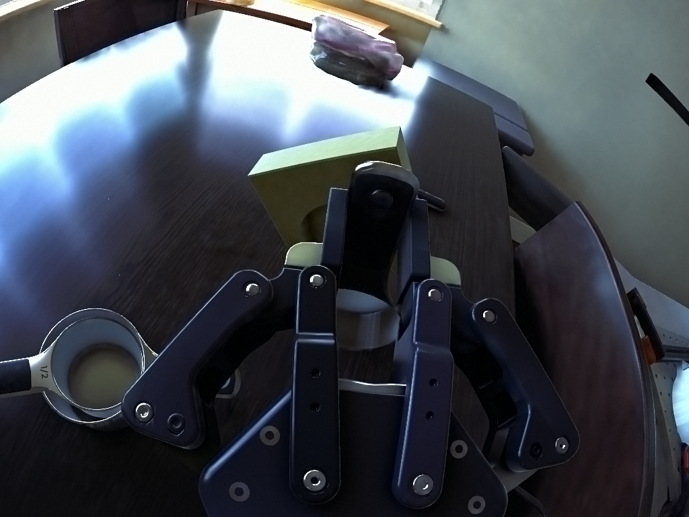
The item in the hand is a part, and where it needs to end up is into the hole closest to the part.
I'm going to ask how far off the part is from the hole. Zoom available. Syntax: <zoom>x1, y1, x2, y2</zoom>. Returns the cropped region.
<zoom>270, 120, 520, 370</zoom>
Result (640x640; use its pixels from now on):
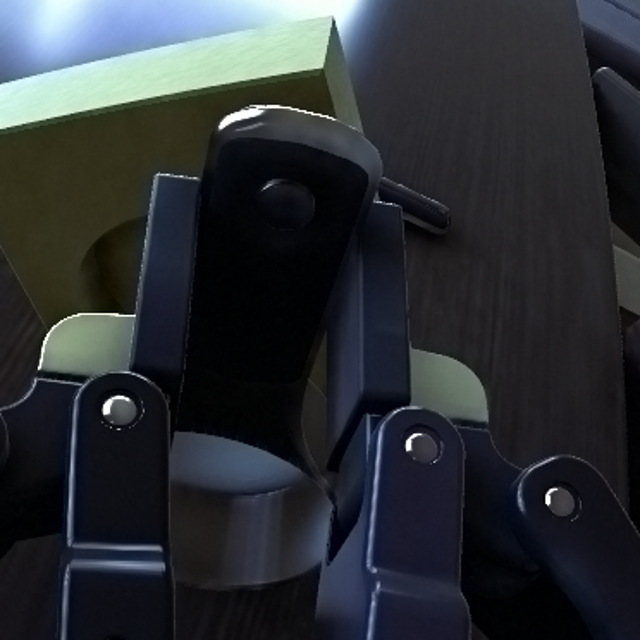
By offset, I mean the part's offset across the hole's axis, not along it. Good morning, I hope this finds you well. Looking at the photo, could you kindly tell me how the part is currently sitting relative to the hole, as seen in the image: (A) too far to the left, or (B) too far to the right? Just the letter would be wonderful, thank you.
B
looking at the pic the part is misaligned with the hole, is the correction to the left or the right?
to the left
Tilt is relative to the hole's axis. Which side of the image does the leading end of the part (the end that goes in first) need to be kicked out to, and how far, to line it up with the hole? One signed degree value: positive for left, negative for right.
-2°
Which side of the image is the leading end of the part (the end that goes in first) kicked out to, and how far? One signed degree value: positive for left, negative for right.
2°
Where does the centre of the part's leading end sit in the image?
(216, 421)
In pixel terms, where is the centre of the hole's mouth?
(193, 310)
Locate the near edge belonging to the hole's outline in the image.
(216, 218)
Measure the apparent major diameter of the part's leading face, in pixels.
243
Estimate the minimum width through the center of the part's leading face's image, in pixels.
150
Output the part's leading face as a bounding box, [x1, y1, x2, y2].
[98, 336, 337, 490]
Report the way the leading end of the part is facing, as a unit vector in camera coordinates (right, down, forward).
[0.17, -0.73, 0.67]
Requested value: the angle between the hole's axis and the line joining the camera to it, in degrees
45
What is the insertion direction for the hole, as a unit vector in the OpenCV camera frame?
[0.21, -0.71, 0.67]
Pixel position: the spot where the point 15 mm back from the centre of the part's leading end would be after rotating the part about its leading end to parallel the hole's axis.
(203, 472)
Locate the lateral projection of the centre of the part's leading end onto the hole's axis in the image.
(164, 408)
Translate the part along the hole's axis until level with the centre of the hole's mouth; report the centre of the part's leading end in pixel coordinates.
(241, 321)
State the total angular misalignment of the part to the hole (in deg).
3
